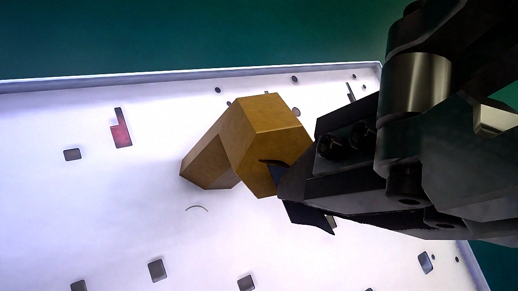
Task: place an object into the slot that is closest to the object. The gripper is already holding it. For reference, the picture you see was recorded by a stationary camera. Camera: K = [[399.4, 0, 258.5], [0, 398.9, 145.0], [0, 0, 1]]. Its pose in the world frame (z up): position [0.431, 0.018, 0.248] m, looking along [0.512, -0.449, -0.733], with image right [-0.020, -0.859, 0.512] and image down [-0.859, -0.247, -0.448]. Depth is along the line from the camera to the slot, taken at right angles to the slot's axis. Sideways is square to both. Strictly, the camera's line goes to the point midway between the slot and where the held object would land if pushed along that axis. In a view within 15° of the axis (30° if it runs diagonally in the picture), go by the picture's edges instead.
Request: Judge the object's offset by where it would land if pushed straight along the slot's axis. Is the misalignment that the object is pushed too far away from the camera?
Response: Yes
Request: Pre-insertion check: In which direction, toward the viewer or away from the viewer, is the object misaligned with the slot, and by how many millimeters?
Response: Away from the viewer, 1.1 mm
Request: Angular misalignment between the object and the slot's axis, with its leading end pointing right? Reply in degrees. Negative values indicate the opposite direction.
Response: 2.8
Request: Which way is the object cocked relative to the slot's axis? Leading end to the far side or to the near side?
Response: far side
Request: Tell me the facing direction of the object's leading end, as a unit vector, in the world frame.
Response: [0.85, -0.10, -0.52]
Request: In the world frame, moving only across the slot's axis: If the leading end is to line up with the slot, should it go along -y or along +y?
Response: +y
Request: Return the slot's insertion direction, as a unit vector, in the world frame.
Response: [0.86, 0.00, -0.51]
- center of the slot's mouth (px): (279, 164)
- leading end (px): (286, 169)
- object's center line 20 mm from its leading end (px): (302, 203)
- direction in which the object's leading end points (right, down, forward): [-0.20, -0.47, 0.86]
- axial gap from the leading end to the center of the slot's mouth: 3.2 mm
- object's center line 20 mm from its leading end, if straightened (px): (307, 205)
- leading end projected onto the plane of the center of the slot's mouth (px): (283, 164)
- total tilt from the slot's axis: 5.9°
